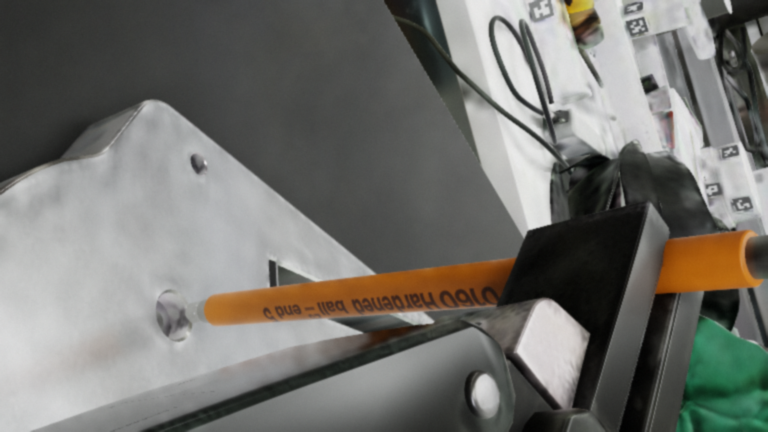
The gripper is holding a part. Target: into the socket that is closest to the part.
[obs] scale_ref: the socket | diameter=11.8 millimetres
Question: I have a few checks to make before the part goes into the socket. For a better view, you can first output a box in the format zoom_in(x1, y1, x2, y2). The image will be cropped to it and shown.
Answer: zoom_in(90, 230, 280, 420)
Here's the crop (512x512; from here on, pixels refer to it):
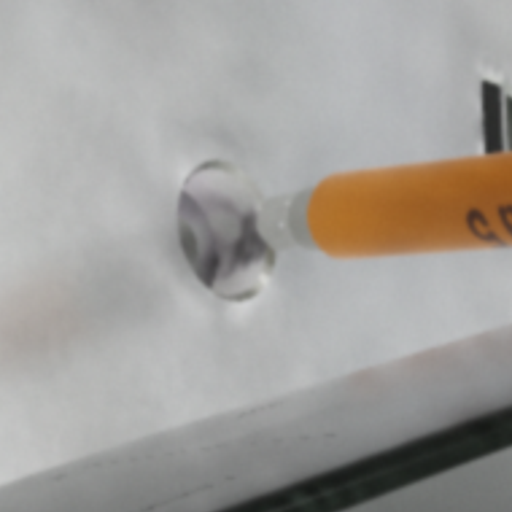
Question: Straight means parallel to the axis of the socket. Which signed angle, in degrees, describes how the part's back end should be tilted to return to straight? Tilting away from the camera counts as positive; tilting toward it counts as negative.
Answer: +21°
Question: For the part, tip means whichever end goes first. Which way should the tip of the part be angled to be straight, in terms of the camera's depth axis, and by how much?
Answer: Toward the camera, 21°
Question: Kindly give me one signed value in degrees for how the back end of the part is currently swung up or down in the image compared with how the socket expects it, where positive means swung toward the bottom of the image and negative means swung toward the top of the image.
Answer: +6°
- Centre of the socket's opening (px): (227, 230)
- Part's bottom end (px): (274, 222)
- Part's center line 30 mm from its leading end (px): (469, 203)
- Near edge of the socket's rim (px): (185, 242)
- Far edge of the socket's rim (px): (268, 218)
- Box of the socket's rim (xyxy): [182, 167, 271, 294]
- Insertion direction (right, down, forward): [-0.86, 0.27, 0.43]
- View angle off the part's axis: 31°
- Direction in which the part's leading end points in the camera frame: [-0.68, 0.13, 0.72]
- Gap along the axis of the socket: 5 mm
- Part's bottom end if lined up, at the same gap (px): (270, 217)
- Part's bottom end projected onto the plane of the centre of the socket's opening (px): (232, 235)
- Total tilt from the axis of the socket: 22°
